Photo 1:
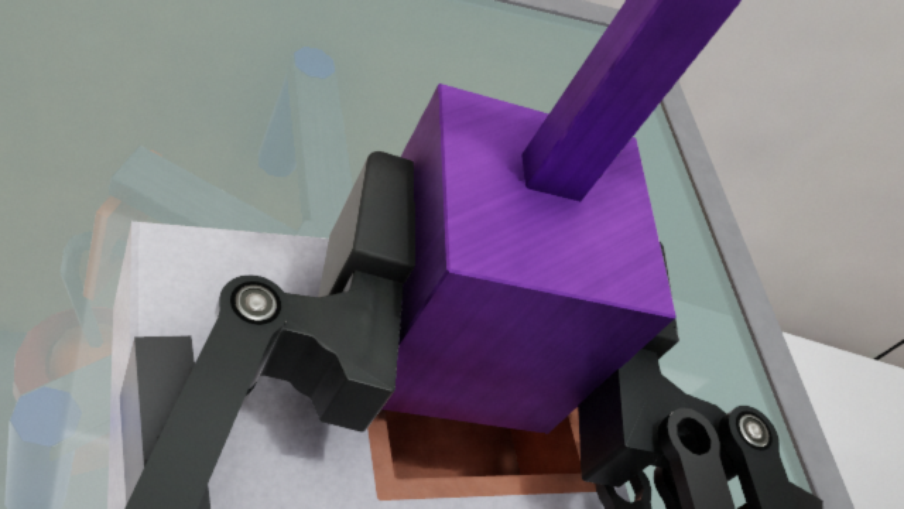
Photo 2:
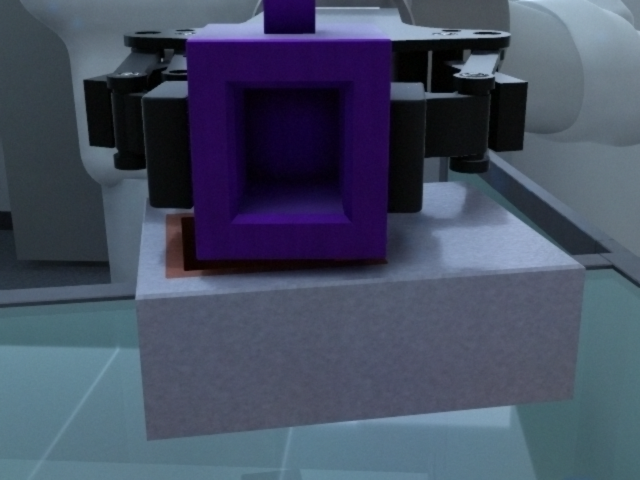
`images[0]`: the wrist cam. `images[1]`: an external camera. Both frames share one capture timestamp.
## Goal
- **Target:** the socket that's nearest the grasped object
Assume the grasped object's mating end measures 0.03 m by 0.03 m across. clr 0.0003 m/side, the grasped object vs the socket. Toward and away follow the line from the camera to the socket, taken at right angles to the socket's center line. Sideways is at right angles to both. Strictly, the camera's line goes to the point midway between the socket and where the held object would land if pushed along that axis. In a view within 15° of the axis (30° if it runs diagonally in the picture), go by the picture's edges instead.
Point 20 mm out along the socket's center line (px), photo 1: (532, 313)
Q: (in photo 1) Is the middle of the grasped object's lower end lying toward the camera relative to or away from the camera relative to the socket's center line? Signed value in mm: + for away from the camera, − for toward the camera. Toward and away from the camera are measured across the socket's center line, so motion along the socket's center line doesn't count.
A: 2.0
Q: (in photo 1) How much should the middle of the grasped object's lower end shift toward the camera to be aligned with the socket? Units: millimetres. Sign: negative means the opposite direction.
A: 2.0
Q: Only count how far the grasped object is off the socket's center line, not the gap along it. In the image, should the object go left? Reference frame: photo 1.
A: No
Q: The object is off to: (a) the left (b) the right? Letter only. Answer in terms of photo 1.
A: a
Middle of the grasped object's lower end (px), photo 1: (451, 331)
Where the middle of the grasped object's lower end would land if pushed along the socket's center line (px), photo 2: (292, 246)
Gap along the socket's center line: 3.1 mm
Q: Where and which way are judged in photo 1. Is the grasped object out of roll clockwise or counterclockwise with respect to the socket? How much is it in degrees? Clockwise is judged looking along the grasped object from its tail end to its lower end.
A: 9° clockwise
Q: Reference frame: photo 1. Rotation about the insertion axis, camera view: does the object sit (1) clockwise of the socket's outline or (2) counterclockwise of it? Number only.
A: 1
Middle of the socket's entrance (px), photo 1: (473, 380)
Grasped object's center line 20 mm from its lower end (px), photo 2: (291, 116)
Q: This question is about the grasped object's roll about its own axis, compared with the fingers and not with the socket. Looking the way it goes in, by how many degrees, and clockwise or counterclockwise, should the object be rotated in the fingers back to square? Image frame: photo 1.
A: It should be rotated 5° clockwise back to square.
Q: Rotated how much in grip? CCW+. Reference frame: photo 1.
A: +5°
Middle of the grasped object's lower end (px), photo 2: (292, 230)
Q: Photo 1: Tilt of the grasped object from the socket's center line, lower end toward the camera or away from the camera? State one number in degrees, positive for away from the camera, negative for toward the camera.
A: 0
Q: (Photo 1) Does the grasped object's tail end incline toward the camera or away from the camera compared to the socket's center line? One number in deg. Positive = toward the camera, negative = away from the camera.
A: 0
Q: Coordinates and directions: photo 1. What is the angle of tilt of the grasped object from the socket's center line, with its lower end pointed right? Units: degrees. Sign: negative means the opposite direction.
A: 1
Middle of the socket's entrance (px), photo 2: (267, 236)
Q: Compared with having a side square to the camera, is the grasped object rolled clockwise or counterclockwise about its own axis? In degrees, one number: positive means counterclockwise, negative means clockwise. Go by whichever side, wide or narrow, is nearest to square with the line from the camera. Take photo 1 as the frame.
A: 33
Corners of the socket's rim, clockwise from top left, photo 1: (366, 289), (537, 300), (583, 473), (394, 479)
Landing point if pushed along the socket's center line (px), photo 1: (443, 341)
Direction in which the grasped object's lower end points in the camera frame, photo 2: [0.00, 0.95, 0.32]
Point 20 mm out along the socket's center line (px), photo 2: (263, 128)
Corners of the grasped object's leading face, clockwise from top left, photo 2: (215, 206), (371, 205), (386, 259), (196, 260)
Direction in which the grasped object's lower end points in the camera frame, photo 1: [-0.38, 0.56, 0.73]
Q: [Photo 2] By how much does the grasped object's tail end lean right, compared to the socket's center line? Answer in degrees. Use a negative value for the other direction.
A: 0
